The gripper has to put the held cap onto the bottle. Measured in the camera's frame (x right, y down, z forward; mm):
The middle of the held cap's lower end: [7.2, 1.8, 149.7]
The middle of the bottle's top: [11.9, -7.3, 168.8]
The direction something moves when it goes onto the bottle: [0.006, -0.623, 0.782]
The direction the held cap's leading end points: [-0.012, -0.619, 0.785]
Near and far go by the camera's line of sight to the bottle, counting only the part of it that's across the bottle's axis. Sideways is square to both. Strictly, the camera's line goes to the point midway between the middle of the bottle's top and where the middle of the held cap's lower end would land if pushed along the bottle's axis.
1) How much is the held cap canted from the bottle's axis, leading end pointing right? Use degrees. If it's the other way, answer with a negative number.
-1.0
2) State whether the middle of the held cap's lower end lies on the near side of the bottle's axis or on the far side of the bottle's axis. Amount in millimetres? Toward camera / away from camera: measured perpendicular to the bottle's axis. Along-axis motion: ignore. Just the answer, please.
Near side, 5 mm
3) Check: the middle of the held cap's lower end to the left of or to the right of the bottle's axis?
Left
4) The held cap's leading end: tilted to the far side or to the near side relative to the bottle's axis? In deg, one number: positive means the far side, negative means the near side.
0.2
